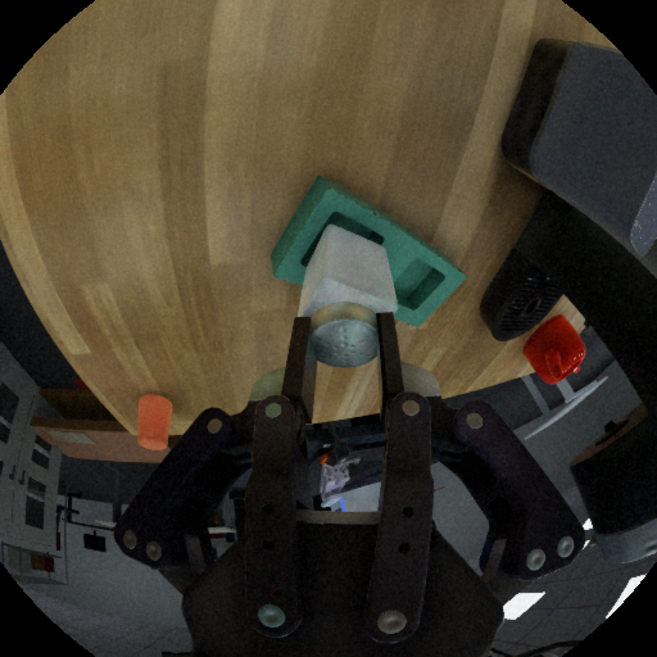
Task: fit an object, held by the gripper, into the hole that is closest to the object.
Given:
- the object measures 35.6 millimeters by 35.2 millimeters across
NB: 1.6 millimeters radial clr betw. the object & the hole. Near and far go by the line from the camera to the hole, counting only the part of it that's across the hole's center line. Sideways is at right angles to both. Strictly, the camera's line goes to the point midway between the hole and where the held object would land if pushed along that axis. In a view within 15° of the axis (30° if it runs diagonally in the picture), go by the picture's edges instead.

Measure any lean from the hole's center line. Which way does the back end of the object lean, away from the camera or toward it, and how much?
Toward the camera, 8 degrees.
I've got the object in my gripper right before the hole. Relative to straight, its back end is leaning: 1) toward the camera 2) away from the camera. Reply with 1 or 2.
1
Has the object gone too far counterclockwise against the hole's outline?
Yes
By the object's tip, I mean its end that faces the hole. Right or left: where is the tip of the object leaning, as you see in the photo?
right
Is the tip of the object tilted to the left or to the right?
The tip is tilted to the right.
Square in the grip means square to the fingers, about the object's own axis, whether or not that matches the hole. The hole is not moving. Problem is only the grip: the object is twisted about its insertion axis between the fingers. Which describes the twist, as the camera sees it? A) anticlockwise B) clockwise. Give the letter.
B
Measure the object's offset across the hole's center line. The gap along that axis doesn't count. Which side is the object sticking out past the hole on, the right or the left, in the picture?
left
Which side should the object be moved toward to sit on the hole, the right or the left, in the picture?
right
